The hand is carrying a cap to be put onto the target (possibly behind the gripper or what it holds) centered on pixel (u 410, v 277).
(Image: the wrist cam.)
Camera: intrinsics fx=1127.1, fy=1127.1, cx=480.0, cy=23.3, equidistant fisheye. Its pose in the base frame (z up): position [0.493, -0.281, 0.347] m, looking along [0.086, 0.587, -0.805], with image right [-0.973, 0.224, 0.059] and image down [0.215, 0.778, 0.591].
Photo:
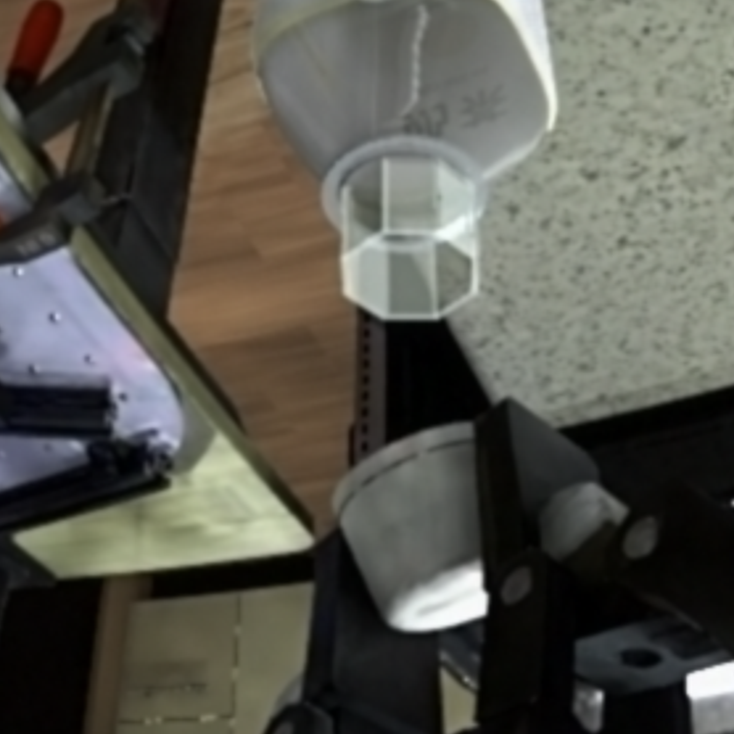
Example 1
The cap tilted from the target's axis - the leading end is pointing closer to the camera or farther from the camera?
Closer
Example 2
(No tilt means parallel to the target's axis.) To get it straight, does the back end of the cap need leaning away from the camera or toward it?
Toward the camera
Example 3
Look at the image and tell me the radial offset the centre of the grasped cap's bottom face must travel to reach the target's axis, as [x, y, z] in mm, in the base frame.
[-0.6, -6.4, 0.0]
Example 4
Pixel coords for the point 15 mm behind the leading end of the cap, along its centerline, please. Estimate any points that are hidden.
[457, 549]
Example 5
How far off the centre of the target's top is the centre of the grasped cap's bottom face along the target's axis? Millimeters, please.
37 mm
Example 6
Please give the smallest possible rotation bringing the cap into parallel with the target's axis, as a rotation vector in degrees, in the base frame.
[9, 19, 0]
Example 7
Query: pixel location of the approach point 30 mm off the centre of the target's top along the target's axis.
[413, 415]
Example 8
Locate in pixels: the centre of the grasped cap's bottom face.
[421, 472]
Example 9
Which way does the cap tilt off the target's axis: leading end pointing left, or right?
Left
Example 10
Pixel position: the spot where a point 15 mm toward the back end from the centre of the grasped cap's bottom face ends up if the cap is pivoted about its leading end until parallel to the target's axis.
[424, 553]
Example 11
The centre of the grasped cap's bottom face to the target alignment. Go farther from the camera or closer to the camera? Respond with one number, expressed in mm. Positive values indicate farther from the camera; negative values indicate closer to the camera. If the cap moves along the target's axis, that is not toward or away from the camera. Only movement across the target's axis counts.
-6
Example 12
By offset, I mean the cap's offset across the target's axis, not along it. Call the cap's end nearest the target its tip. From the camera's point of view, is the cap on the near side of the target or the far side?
The far side.
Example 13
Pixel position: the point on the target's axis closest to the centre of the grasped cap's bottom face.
[414, 452]
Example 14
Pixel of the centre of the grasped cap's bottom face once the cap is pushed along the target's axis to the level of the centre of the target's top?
[416, 299]
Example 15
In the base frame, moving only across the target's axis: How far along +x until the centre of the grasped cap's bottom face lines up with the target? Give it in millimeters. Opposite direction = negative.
-1
